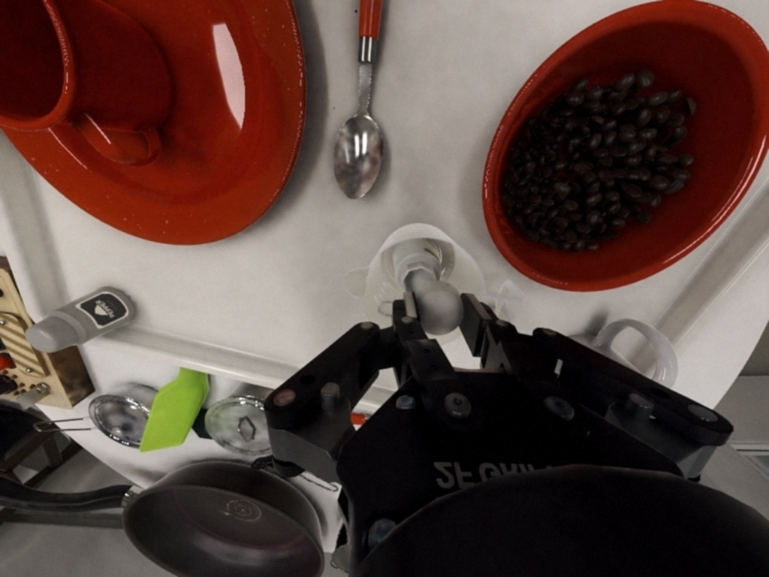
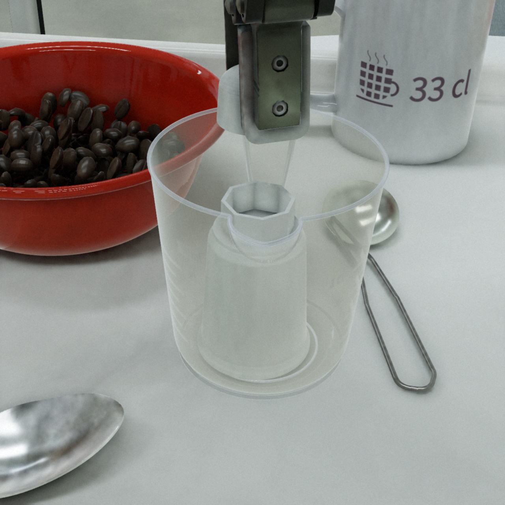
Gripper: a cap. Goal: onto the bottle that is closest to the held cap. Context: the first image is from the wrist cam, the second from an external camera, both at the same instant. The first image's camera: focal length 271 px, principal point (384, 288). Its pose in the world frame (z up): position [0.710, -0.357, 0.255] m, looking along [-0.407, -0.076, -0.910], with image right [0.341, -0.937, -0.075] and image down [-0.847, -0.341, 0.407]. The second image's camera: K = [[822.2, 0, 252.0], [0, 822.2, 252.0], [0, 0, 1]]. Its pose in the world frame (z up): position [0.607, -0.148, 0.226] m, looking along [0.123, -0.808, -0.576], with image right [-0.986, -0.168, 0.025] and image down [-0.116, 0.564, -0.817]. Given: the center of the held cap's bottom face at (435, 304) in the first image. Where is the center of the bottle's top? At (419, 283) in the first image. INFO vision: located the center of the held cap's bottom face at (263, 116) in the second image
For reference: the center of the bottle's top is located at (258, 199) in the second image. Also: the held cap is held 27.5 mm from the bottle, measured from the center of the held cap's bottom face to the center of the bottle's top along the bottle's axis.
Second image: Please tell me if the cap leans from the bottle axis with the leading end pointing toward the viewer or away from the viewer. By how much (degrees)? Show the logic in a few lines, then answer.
If it were straight, the cap would be seen about 64° from end-on
It's seen about 67° from end-on
Its back end leans 67 - 64 = 3° away from the viewer, so its leading end points toward the viewer
=> Toward, 3°
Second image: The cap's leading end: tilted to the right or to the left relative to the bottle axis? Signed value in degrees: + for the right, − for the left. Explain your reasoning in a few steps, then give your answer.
Leading end at (263, 116)
10 mm back along its center line: (262, 89)
If it were straight, that would be at (264, 89)
The difference has a component of 2.2 px to the left
At about 2.97 px/mm, that's 2.2 / 2.97 = 0.7 mm
Its back end leans asin(0.7 / 10) = 4° that way, so its leading end points to the right
=> 4
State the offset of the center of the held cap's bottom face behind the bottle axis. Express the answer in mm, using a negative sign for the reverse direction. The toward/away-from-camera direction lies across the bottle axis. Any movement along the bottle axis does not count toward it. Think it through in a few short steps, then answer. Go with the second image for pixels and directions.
The second image: leading end at (263, 116), bottle at (258, 199)
The first image: leading end at (435, 304), bottle at (419, 283)
Let g be the gap along the axis, d the offset away from the second image's camera, and s the offset to the right in the second image
s ≈ 0.7 mm
In the second image it looks 28.4 mm out along the axis: 0.85 g + 0.52 d = 28.4
In the first image it looks 8.6 mm across the axis (right is positive): 0.94 d - 0.35 s = 8.6
Solving: g = 27.7 mm, d = 9.4 mm
=> 9.4
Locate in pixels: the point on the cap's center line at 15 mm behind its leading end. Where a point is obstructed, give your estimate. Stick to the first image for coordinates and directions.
(439, 315)
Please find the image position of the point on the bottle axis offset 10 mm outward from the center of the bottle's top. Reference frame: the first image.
(419, 289)
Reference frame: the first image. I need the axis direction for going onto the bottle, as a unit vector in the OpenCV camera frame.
[0.07, -0.41, 0.91]
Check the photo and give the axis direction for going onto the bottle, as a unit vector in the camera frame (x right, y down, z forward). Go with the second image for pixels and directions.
[-0.02, 0.82, 0.58]
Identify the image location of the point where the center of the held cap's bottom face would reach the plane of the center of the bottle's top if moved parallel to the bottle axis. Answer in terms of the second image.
(260, 186)
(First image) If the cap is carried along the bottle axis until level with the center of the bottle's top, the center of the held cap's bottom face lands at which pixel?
(431, 287)
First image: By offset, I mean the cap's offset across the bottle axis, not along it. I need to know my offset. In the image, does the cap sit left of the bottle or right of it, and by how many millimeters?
Right of it, 8.4 mm
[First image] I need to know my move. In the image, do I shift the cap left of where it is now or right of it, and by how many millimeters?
Left of it, 8.4 mm
